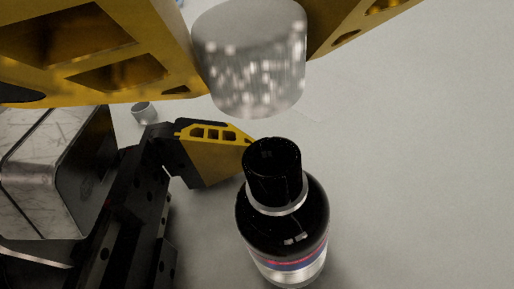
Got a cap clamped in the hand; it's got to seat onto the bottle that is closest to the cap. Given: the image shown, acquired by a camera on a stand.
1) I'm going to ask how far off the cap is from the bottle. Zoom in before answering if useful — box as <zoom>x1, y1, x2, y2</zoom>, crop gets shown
<zoom>110, 0, 380, 270</zoom>
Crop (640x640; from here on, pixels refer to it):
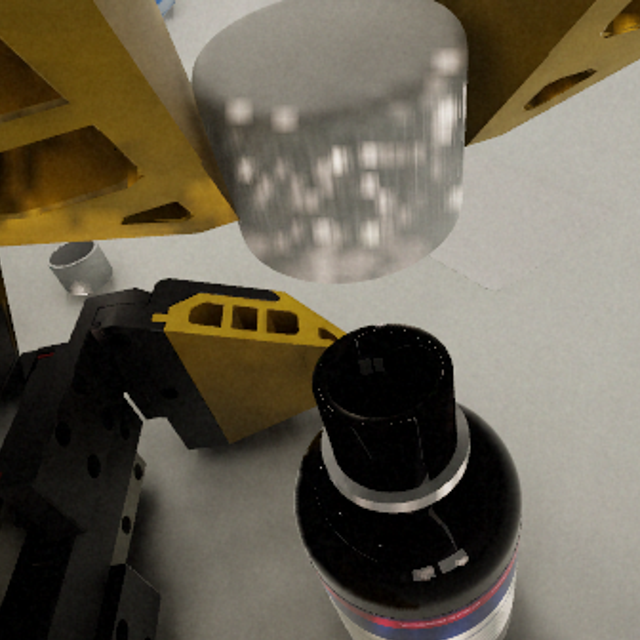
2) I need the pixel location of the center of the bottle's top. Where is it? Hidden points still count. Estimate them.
(381, 372)
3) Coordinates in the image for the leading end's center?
(349, 204)
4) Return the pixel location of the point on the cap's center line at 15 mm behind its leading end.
(331, 86)
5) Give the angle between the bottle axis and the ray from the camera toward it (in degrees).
42.2 deg
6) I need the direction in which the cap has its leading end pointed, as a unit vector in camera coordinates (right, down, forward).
[0.12, 0.61, 0.78]
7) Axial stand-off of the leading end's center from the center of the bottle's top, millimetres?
31 mm
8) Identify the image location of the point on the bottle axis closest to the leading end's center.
(348, 207)
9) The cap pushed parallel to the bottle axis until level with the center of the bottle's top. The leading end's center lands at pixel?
(381, 369)
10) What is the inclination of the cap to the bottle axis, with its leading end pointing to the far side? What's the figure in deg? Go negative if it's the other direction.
7.4
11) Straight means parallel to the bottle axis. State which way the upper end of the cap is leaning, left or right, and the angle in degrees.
Right, 2.2 degrees
